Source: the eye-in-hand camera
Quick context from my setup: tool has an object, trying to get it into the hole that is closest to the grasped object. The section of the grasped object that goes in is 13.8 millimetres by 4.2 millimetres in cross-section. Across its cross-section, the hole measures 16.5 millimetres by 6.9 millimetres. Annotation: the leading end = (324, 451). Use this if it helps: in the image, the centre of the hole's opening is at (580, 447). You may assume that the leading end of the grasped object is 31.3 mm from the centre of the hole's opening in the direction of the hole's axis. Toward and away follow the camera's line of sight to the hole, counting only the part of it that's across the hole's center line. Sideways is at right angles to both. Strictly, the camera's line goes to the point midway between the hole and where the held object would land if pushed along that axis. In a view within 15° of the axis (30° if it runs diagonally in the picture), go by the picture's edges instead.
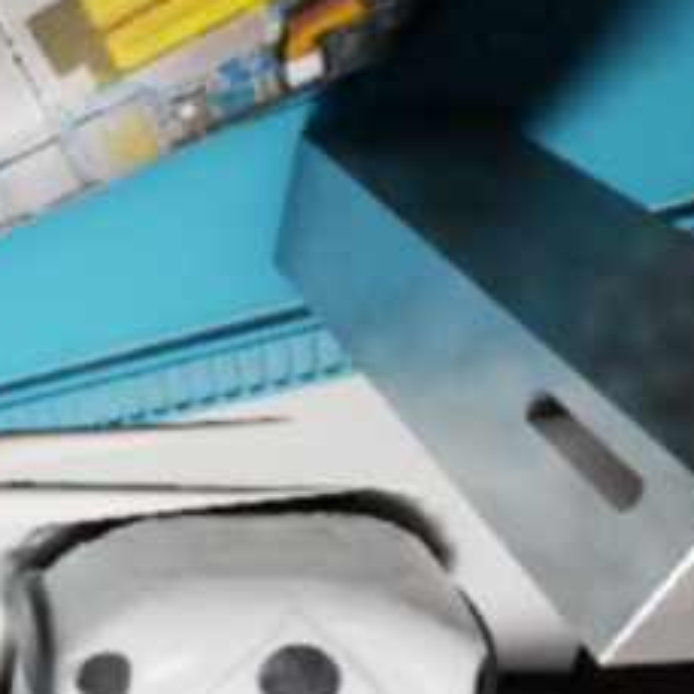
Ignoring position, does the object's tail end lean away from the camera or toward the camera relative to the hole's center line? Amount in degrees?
1.7° toward
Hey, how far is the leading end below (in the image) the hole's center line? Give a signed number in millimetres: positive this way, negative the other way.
-2.4
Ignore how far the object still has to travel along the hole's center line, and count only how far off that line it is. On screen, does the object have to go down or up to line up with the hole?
Down
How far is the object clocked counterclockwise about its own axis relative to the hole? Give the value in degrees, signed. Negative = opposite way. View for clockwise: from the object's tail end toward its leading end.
9.0
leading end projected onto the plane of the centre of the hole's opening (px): (570, 429)
